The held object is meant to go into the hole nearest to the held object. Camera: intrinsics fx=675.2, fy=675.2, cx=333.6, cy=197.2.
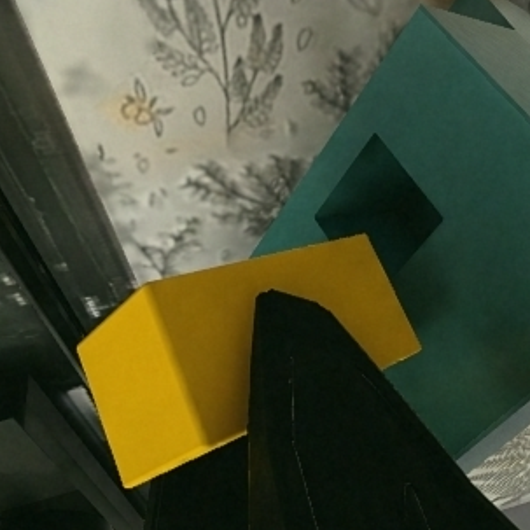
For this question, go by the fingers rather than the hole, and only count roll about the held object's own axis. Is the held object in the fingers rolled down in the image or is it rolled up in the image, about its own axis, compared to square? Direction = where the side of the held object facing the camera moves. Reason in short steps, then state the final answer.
Across its leading end, its midline runs from (327, 260) to (378, 371)
Square in the fingers, that would run from (325, 261) to (380, 370)
So it's rolled about 3° down in the image
Final answer: down

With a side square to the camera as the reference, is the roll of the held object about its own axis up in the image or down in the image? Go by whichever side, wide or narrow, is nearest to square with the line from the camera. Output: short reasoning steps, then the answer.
Across its leading end, its midline runs from (327, 260) to (378, 371)
Square to the camera, that would run from (332, 257) to (372, 373)
So it's rolled about 8° up in the image
Final answer: up

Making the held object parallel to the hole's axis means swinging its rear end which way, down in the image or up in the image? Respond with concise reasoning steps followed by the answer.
Leading end at (352, 314)
50 mm back along its center line: (133, 391)
If it were straight, that would be at (126, 366)
The difference has a component of 25.8 px down in the image
At about 6.79 px/mm, that's 25.8 / 6.79 = 3.8 mm
Its rear end leans asin(3.8 / 50) = 4° that way, so its leading end points up in the image
Final answer: up

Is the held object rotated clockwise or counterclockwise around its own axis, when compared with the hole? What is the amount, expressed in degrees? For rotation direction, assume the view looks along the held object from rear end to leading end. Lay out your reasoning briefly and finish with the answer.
Across its leading end, its midline runs from (327, 260) to (378, 371)
Matched to the hole, that would run from (319, 268) to (388, 364)
So it's rolled about 15° clockwise
Final answer: clockwise, 15°

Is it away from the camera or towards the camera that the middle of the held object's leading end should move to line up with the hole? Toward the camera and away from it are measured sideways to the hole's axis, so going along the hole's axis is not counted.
away

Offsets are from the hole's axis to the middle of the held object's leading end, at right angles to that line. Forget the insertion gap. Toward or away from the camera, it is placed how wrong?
Too much toward the camera
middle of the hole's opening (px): (373, 218)
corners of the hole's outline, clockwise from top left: (374, 131), (444, 219), (371, 303), (313, 217)
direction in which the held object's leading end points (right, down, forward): [0.67, -0.10, 0.73]
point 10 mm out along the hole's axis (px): (341, 220)
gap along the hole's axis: 11.9 mm
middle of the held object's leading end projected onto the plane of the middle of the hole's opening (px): (389, 305)
